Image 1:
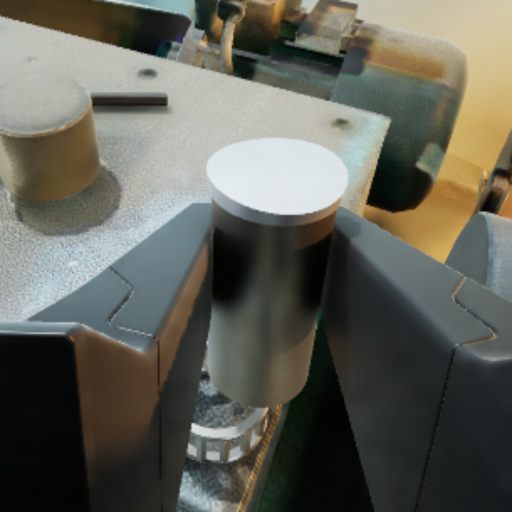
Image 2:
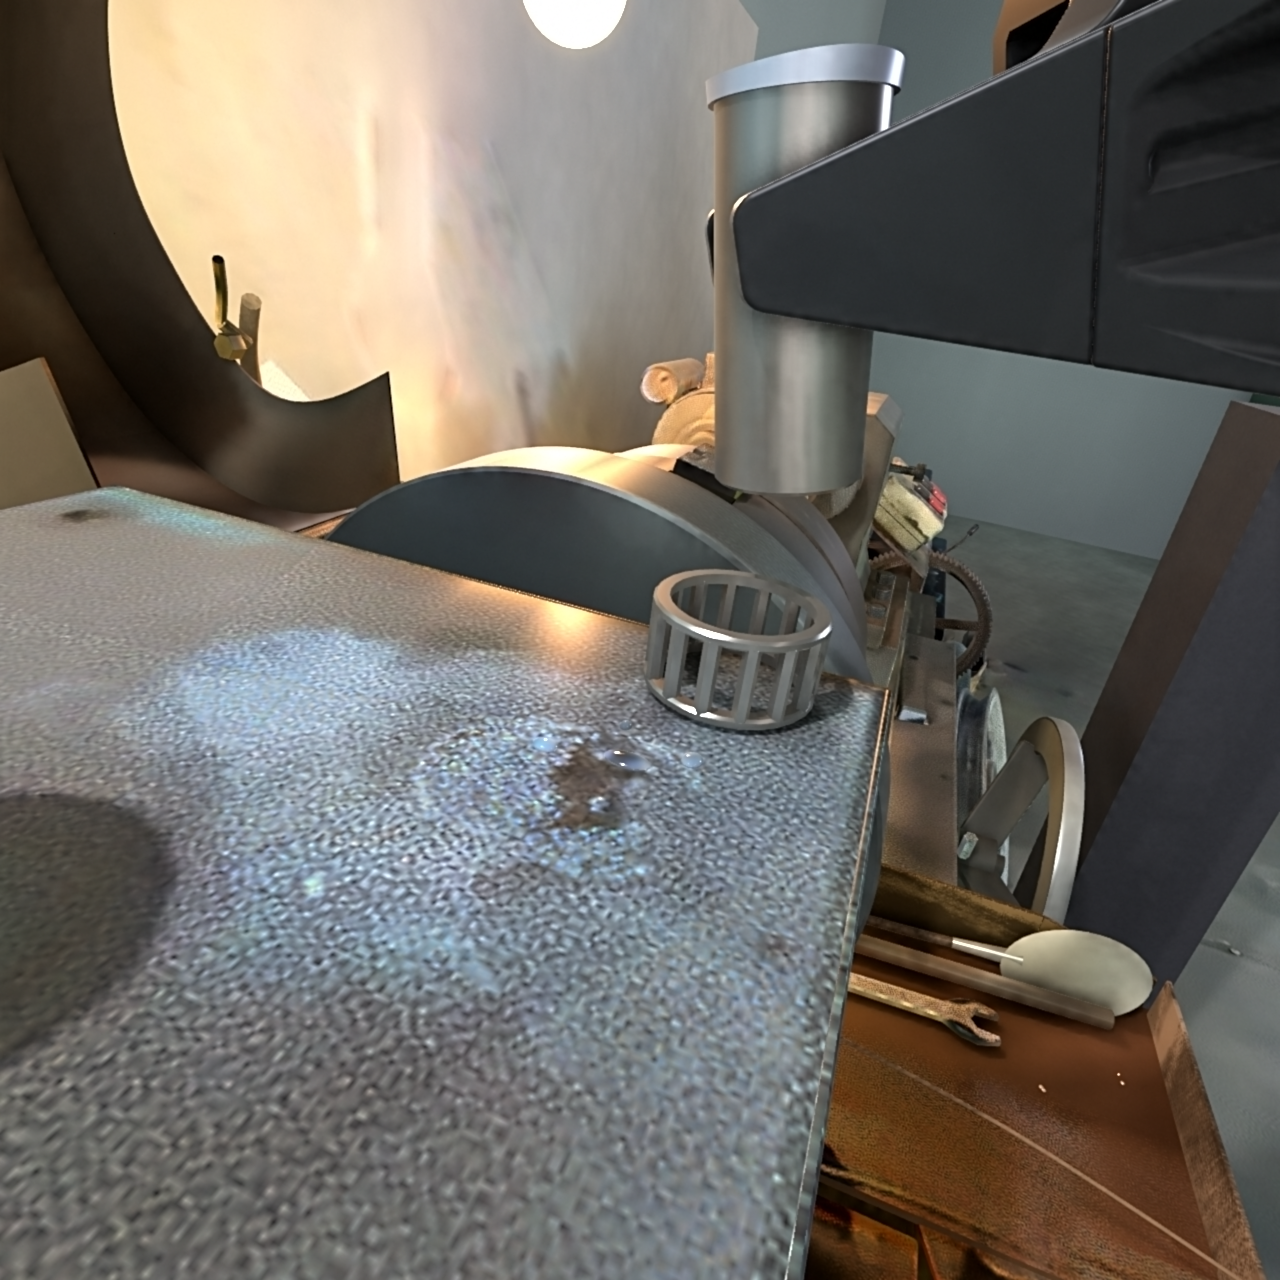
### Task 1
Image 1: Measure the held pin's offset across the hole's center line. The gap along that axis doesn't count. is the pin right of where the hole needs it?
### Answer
yes
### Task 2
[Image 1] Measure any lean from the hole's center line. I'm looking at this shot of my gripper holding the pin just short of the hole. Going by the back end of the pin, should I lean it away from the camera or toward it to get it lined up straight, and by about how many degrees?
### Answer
Toward the camera, 9.2°
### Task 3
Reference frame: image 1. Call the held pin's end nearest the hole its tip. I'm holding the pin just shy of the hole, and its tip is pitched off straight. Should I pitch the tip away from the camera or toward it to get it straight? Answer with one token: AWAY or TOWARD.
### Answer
AWAY
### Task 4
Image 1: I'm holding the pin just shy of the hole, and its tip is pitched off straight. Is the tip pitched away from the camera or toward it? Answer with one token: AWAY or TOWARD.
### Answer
TOWARD
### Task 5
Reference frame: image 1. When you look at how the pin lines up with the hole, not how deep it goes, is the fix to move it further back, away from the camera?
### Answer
Yes
